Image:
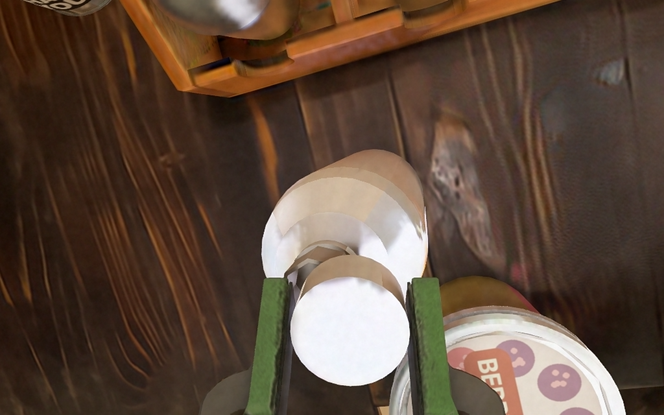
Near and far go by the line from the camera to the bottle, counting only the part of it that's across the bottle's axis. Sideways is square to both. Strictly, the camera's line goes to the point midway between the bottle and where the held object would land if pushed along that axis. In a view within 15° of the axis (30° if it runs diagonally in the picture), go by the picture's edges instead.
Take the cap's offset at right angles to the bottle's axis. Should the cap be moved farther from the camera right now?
Yes
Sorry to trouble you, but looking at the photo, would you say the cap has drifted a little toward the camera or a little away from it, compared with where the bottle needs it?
toward
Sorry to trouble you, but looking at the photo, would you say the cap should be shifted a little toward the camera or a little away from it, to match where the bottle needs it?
away
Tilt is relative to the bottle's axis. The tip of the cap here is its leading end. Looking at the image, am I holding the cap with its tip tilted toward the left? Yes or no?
Yes
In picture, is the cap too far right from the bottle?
Yes
